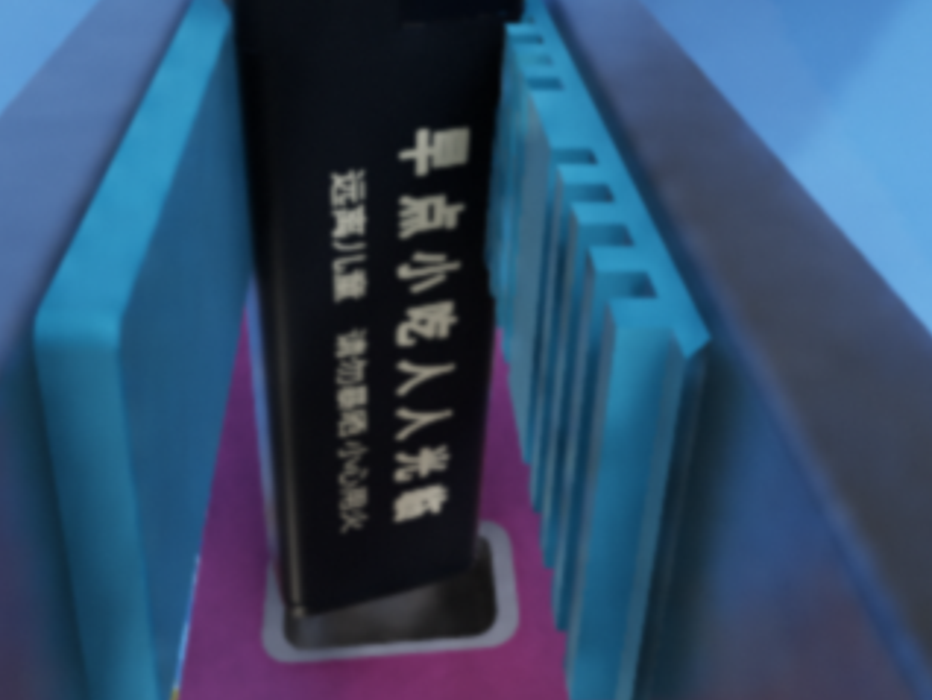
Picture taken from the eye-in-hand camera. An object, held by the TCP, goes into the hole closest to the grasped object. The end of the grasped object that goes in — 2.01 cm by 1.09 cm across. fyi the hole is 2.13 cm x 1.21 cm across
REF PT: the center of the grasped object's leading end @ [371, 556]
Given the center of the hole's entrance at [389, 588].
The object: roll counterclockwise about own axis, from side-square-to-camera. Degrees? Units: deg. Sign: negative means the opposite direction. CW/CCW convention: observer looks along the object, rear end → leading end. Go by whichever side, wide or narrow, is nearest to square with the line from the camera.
16

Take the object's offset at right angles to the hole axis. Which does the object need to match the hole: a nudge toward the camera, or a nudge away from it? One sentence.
It needs a nudge toward the camera.

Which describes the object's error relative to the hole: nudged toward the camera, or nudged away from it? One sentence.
It's nudged away from the camera.

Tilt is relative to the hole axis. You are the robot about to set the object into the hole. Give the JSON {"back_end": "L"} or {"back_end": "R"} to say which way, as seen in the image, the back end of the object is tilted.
{"back_end": "R"}

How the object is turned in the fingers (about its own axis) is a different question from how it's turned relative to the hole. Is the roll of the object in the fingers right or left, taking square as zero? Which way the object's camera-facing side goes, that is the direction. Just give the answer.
right

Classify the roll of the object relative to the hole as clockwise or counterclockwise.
counterclockwise
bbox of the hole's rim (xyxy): [280, 528, 499, 652]
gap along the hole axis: 1.5 mm
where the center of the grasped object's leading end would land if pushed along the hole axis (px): [373, 565]
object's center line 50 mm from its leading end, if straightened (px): [280, 158]
